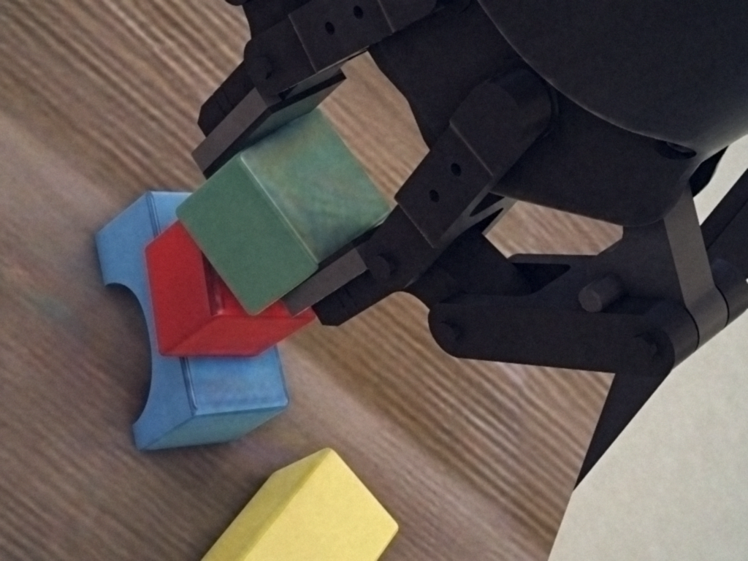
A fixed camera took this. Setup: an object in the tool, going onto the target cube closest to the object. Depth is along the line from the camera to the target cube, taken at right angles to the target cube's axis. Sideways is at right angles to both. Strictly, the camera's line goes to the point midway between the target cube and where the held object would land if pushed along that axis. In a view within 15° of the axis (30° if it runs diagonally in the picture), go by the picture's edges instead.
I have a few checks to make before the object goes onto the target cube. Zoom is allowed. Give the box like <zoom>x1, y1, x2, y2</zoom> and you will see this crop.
<zoom>30, 90, 360, 420</zoom>
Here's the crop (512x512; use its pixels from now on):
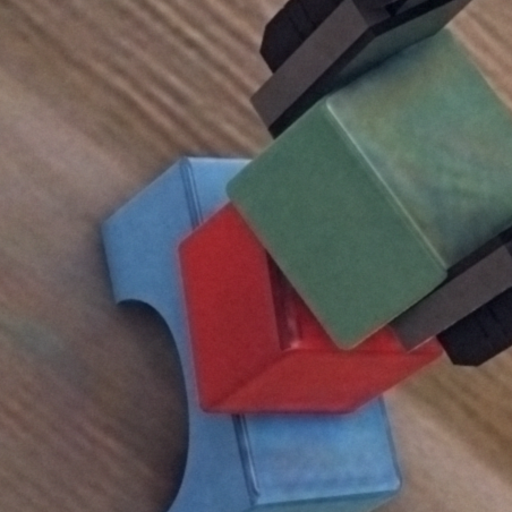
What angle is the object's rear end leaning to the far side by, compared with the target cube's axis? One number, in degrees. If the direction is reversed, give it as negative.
0.5
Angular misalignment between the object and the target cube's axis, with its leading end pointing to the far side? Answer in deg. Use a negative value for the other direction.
-0.5
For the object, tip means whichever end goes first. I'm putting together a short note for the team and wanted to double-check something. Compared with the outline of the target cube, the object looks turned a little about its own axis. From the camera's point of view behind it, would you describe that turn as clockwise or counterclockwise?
Counterclockwise
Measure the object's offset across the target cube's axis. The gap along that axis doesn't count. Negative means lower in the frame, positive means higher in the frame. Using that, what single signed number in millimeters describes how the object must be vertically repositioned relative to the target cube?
-6 mm
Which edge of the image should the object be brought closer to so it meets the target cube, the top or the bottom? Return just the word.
bottom
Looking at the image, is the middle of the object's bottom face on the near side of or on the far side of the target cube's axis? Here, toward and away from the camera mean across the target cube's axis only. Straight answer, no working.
Near side
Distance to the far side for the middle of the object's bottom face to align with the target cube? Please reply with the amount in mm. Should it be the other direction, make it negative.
5
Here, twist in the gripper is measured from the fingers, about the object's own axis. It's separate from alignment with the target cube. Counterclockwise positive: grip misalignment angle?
+5.5°
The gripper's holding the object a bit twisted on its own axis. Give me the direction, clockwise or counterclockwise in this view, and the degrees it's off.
Counterclockwise, 5.5°
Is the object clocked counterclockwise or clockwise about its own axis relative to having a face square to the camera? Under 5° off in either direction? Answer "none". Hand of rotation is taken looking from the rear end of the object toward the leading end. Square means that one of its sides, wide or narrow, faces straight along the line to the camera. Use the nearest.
none
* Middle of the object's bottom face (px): [341, 228]
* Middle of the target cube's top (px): [359, 261]
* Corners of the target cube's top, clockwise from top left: [266, 165], [420, 181], [450, 355], [294, 347]
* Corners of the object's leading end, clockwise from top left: [216, 187], [342, 107], [459, 267], [340, 357]
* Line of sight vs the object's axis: 40.7°
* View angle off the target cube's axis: 40.0°
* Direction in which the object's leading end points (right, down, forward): [-0.58, 0.38, 0.72]
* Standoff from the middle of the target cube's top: 7 mm
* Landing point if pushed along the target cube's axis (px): [319, 245]
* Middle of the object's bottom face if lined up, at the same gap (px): [382, 245]
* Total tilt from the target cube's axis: 1.0°
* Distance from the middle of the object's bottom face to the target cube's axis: 7 mm
